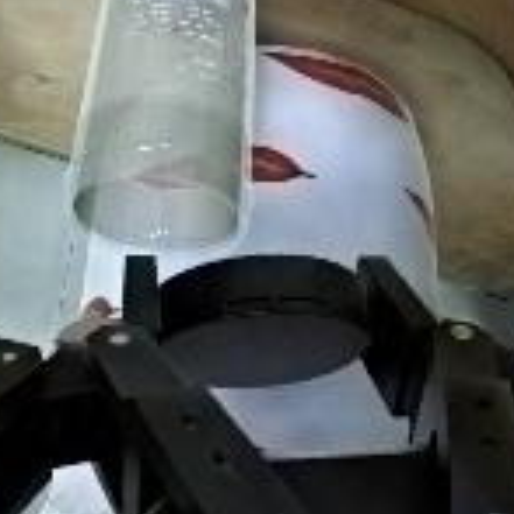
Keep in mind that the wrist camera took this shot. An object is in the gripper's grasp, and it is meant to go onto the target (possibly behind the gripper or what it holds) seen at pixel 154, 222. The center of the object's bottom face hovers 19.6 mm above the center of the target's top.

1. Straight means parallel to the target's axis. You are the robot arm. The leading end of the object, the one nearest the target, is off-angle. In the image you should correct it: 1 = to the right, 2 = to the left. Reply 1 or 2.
1
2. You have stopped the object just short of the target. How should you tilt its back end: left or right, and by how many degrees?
Left, 6.7°
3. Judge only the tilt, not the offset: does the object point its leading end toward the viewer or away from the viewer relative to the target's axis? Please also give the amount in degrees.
away, 2.8 deg
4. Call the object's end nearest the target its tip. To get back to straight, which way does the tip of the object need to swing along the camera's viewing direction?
Toward the camera
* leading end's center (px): [256, 304]
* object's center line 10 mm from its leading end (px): [259, 344]
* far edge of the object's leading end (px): [246, 342]
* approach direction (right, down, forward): [0.13, -0.87, 0.47]
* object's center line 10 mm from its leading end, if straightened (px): [253, 345]
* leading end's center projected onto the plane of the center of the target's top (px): [259, 229]
